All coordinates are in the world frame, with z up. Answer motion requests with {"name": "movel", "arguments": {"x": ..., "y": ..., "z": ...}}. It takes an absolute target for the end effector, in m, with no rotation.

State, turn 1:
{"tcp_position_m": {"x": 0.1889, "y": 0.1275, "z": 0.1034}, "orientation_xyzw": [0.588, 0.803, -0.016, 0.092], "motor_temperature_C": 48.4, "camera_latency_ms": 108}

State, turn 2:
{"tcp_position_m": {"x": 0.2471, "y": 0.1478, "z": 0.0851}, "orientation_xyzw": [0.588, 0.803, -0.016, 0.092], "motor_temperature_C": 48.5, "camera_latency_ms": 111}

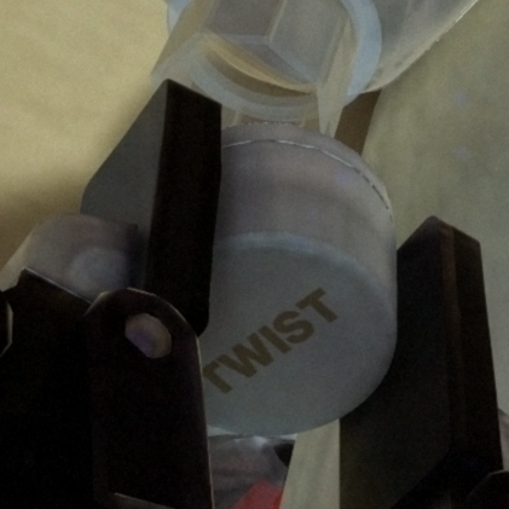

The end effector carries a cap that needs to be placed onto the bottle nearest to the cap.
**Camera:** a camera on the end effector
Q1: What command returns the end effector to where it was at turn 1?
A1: {"name": "movel", "arguments": {"x": 0.1889, "y": 0.1275, "z": 0.1034}}

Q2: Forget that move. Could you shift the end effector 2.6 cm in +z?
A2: {"name": "movel", "arguments": {"x": 0.2471, "y": 0.1478, "z": 0.1111}}
